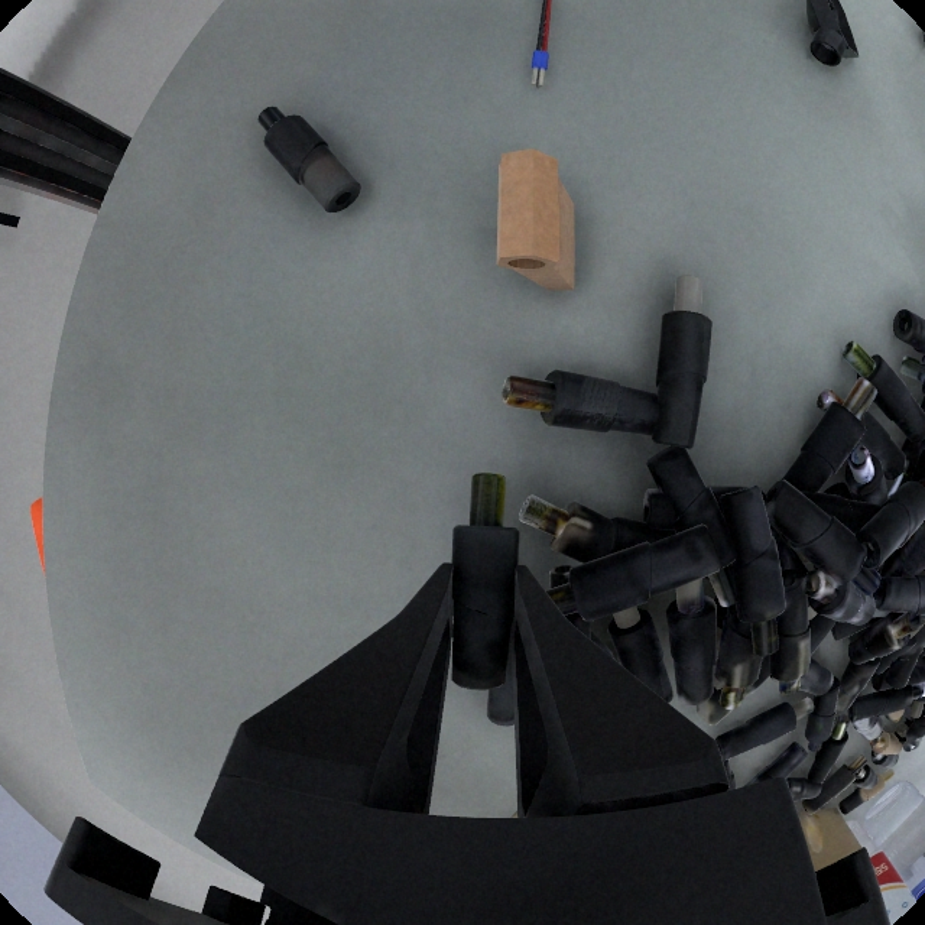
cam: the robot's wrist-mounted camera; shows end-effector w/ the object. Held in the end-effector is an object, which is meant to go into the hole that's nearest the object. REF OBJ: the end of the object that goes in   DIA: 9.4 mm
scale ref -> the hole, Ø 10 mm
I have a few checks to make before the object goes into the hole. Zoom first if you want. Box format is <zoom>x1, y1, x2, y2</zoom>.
<zoom>310, 180, 760, 630</zoom>
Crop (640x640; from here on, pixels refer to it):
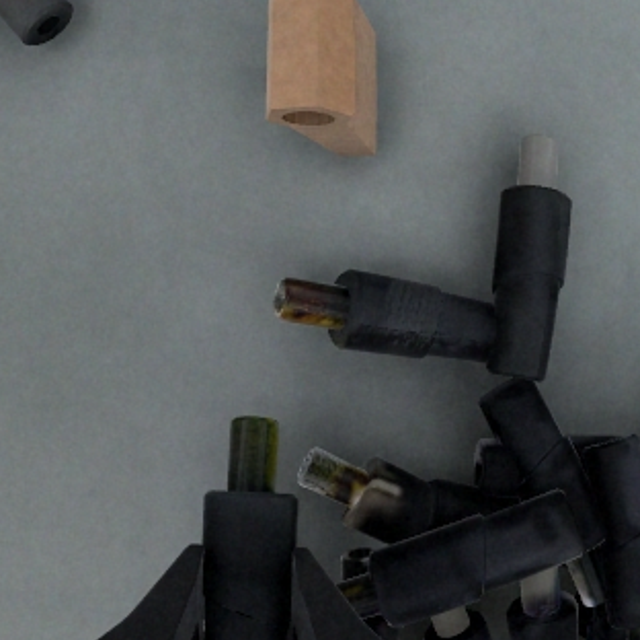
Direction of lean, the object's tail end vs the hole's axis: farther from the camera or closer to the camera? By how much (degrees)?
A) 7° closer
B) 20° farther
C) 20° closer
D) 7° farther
C
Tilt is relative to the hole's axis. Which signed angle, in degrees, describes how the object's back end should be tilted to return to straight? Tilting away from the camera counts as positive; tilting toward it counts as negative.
+20°
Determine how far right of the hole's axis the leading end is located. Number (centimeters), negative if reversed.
-0.78
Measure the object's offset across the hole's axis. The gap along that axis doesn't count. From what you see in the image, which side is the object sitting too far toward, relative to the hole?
The left
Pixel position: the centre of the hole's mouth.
[308, 118]
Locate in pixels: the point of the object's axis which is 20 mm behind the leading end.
[250, 525]
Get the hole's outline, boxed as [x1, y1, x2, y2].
[281, 111, 335, 125]
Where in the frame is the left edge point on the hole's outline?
[281, 117]
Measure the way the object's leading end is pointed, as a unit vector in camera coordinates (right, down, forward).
[0.05, -0.99, 0.16]
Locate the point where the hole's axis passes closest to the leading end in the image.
[295, 422]
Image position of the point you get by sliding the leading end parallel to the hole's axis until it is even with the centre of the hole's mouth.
[266, 117]
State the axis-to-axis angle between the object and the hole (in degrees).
20
